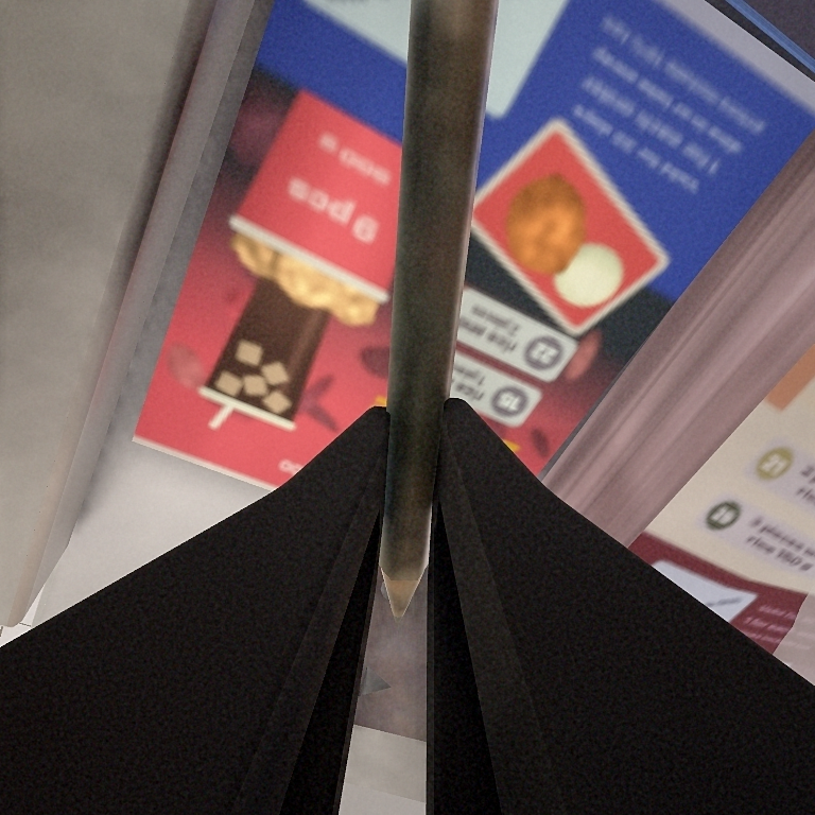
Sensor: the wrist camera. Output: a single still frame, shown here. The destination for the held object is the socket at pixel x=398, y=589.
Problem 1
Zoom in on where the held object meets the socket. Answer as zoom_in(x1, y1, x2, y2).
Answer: zoom_in(290, 510, 550, 770)
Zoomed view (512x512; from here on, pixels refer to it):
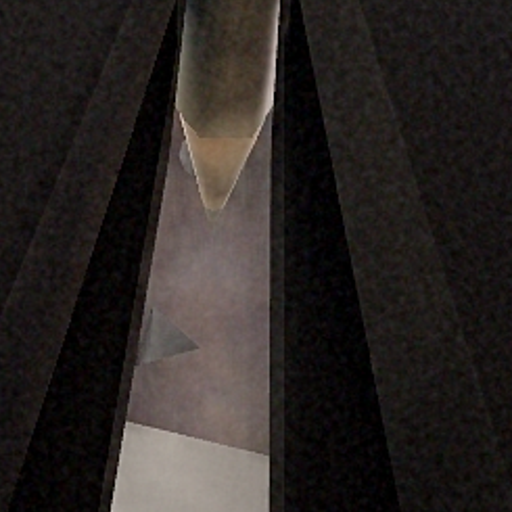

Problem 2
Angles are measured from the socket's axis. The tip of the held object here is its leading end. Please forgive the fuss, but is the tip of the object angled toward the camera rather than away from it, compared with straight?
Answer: Yes

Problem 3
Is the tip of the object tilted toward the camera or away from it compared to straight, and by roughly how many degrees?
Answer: Toward the camera, 2°

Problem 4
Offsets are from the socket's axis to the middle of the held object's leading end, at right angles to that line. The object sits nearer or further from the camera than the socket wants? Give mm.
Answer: Nearer, 8.7 mm.

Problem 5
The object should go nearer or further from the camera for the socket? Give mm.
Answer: Further, 8.7 mm.

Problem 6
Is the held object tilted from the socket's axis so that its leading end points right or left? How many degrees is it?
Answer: 0°
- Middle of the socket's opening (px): (213, 155)
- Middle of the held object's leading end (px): (211, 231)
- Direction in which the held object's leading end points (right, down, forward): [-0.07, 0.84, 0.53]
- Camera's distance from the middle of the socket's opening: 11.9 cm

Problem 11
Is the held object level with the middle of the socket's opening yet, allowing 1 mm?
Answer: Yes
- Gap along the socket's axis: 0.4 mm
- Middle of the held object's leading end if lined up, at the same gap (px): (213, 152)
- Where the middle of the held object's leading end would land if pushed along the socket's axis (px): (211, 233)
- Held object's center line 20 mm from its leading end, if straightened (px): (224, 75)
